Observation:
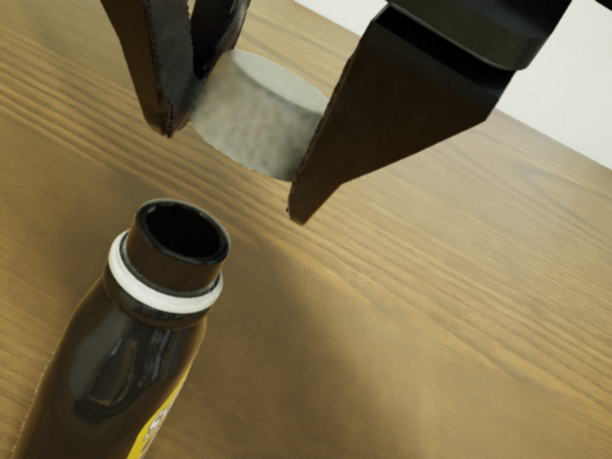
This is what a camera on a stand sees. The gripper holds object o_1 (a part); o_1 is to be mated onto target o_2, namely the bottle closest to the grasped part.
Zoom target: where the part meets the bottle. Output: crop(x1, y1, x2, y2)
crop(60, 20, 360, 320)
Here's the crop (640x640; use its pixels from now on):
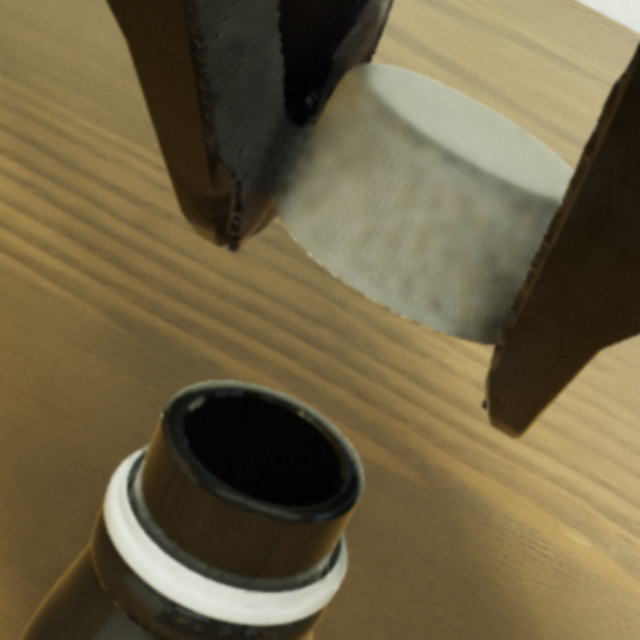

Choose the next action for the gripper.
Tilt the part's back end 4° to the left and 10° toward the viewer, pivoting on its bottom. Shift the part 5.0 mm to the left and 1.6 mm away from the viewer. Then guide it straight on.

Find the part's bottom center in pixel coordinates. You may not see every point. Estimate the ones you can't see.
[402, 264]

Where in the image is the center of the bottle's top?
[266, 446]

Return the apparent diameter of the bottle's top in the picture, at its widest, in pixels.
217

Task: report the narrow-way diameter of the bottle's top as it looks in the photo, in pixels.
126

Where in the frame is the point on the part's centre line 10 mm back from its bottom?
[448, 183]

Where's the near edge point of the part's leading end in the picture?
[385, 310]

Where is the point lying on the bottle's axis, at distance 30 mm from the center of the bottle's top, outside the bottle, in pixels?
[363, 233]

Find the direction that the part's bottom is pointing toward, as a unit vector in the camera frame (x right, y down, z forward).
[-0.49, 0.79, 0.36]

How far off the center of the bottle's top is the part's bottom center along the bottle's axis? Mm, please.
29.6 mm

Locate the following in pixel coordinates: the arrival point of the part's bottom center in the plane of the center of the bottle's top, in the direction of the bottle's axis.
[303, 472]

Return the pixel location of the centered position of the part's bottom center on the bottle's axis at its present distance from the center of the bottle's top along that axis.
[362, 237]

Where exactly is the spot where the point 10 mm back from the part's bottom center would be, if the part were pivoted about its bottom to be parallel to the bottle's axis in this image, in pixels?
[440, 186]

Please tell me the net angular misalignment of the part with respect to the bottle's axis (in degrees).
11
